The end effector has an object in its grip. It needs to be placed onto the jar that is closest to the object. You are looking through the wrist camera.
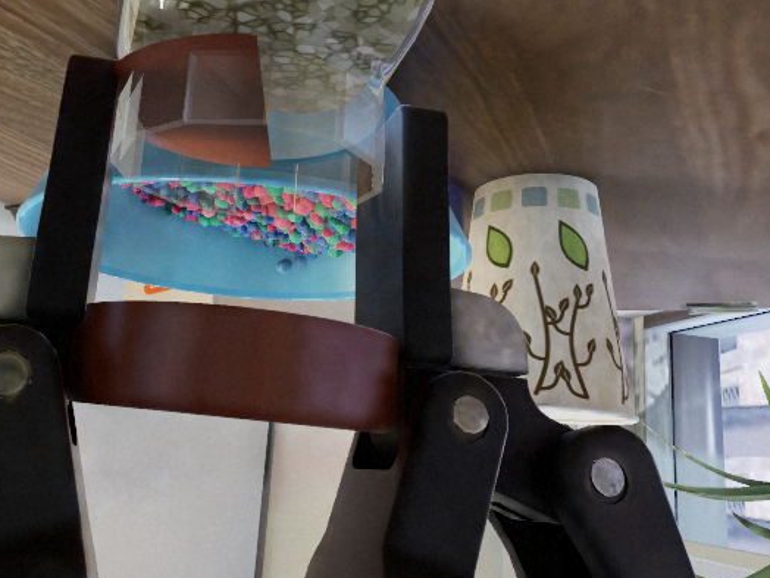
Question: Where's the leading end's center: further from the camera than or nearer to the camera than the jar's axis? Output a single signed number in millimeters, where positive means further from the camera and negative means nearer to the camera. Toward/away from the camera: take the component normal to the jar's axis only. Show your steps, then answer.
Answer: Leading end at (235, 328), jar at (248, 176)
Gap along the axis ≈ 21.3 mm
Pushed straight on, it lands at (247, 184)
Its miss has a component of 8.1 px further from the camera
Scale that way ≈ 2.37 px/mm
Offset = 8.1 / 2.37 = 3.4 mm
=> 3.4
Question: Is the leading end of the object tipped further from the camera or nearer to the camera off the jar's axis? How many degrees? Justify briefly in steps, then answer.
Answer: If it were straight, the object would be seen about 81° from end-on
It's seen about 83° from end-on
Its back end leans 83 - 81 = 2° further from the camera, so its leading end points nearer to the camera
=> 2° nearer
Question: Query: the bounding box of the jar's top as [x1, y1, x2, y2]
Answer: [112, 119, 383, 217]
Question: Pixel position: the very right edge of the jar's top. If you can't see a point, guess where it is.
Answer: (383, 187)
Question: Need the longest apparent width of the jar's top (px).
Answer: 273
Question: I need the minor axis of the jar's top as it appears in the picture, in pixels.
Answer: 97
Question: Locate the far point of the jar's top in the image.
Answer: (244, 216)
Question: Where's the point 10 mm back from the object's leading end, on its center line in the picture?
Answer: (228, 400)
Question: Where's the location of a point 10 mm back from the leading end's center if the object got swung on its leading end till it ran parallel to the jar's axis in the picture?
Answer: (229, 400)
